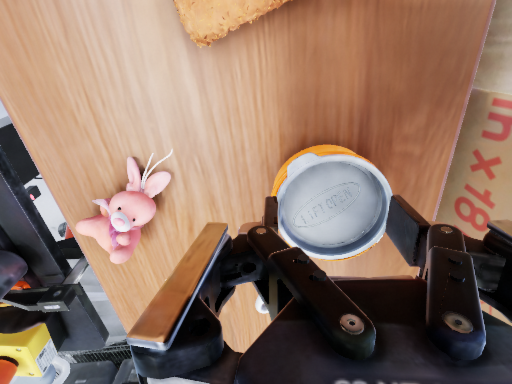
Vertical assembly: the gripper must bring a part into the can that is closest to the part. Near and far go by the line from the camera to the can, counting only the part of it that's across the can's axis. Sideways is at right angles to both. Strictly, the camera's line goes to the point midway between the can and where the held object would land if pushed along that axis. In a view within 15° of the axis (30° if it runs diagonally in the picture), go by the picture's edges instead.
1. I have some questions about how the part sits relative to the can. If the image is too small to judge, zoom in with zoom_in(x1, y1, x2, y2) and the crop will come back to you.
zoom_in(180, 100, 400, 320)
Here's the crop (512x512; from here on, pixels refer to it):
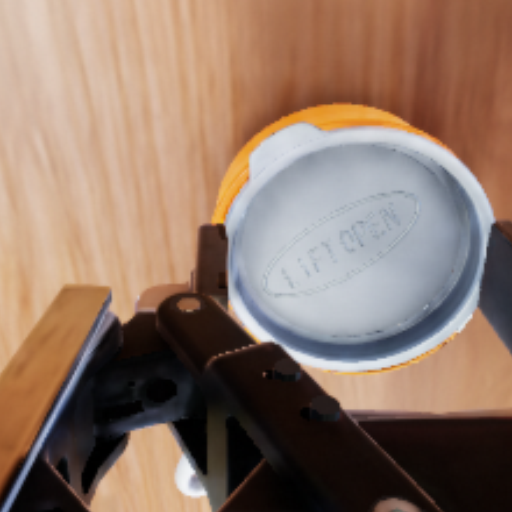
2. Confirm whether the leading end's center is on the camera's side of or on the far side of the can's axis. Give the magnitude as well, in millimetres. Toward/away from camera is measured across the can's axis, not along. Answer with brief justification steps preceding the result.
Leading end at [348, 244], can at [371, 292]
Gap along the axis ≈ 8.7 mm
Pushed straight in, it lands at [340, 226]
Its miss has a component of 73.0 px towards the camera
Scale that way ≈ 2.9 px/mm
Offset = 73.0 / 2.9 = 25.2 mm
=> Camera's side, 25.2 mm
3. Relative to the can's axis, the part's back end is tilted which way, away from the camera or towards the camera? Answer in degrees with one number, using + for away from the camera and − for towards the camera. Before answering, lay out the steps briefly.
If it were straight, the part would be seen about 36° from end-on
It's seen about 27° from end-on
Its back end leans 36 - 27 = 9° towards the camera, so its leading end points away from the camera
=> -9
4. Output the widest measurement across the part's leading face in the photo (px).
241 px
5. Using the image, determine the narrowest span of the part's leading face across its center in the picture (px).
210 px
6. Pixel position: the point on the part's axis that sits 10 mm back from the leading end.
[355, 261]
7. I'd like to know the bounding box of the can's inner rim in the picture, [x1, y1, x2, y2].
[265, 200, 482, 373]
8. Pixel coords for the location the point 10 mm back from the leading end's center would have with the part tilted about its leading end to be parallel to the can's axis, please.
[357, 266]
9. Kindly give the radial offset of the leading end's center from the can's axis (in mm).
25.1 mm
